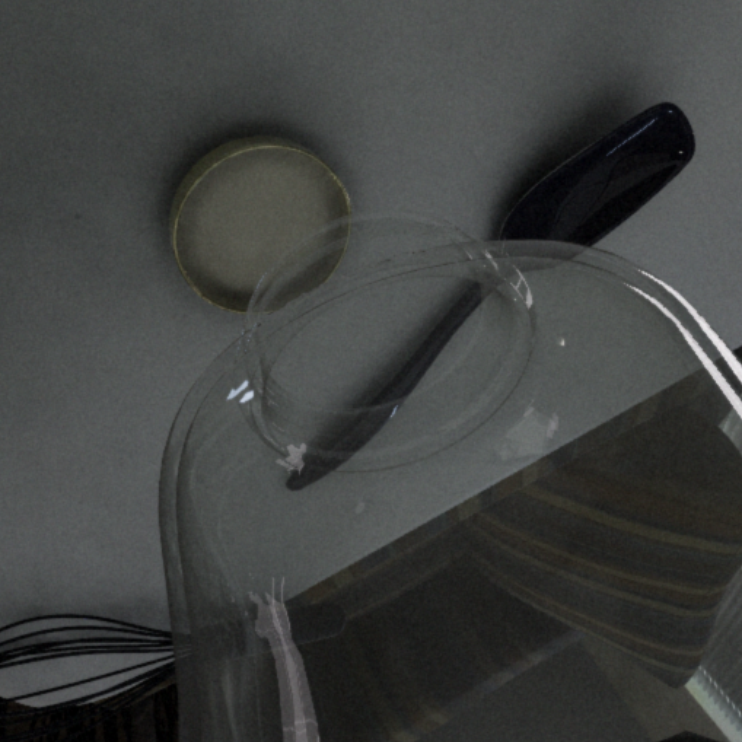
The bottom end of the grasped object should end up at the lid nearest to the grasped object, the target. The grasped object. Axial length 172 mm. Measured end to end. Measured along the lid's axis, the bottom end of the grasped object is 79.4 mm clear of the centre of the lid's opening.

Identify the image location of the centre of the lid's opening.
(268, 237)

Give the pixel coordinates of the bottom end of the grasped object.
(371, 325)

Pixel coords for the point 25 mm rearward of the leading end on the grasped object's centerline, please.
(403, 401)

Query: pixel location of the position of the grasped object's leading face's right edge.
(488, 310)

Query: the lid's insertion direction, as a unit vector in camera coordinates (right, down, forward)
[-0.38, -0.57, 0.73]

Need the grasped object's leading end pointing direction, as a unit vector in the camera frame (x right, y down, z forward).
[-0.20, -0.61, 0.77]

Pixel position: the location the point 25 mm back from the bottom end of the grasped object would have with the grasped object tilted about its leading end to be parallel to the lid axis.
(425, 395)

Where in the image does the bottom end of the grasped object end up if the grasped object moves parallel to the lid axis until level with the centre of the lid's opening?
(272, 197)

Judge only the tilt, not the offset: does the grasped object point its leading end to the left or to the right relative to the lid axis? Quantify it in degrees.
11 degrees right

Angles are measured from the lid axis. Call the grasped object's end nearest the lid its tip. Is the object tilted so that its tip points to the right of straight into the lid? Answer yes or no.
yes

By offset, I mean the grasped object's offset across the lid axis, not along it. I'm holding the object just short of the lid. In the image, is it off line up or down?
up

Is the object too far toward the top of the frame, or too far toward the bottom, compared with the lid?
Too far toward the top

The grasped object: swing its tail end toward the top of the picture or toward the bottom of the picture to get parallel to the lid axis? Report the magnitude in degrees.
1 degree up

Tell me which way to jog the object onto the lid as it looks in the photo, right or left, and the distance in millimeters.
Left, 3.0 millimeters
